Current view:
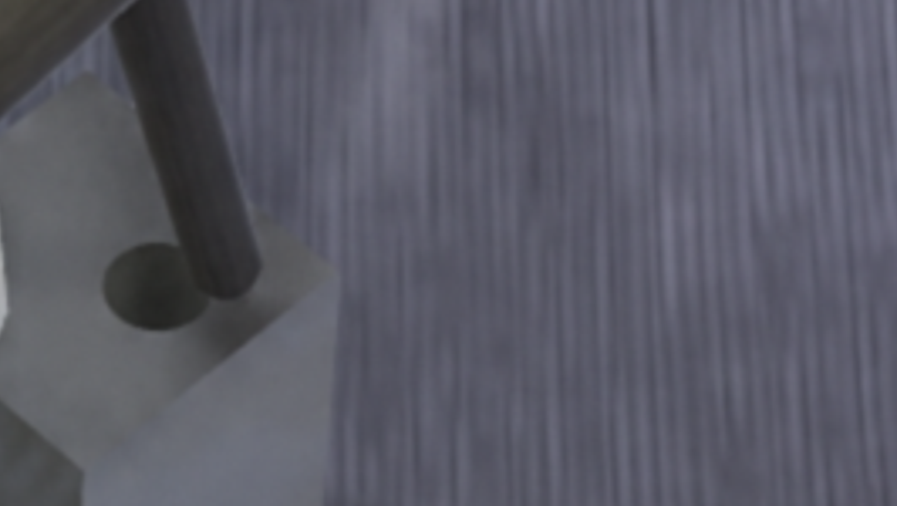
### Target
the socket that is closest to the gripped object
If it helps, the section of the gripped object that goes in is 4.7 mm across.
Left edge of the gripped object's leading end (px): [191, 282]
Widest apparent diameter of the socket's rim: 110 px
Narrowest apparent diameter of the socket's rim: 88 px
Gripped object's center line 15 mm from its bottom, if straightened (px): [238, 119]
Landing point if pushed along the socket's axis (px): [229, 290]
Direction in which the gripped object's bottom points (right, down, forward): [0.23, 0.56, 0.79]
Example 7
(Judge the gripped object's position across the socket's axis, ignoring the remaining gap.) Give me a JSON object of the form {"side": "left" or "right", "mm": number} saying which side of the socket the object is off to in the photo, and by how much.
{"side": "right", "mm": 4.2}
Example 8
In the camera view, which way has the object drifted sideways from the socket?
To the right
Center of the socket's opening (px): [157, 286]
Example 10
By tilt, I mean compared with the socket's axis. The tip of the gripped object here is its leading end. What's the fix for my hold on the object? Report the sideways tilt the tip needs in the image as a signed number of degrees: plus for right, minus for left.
-12°
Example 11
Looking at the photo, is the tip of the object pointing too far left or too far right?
It's pointing too far right.
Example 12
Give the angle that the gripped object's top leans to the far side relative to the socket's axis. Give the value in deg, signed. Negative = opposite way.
-1
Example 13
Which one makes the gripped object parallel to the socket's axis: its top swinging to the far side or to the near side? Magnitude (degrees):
1 degree to the far side
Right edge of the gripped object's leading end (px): [267, 276]
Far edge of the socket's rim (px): [159, 242]
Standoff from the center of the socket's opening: 0.0010 m
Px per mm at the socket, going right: 17.1
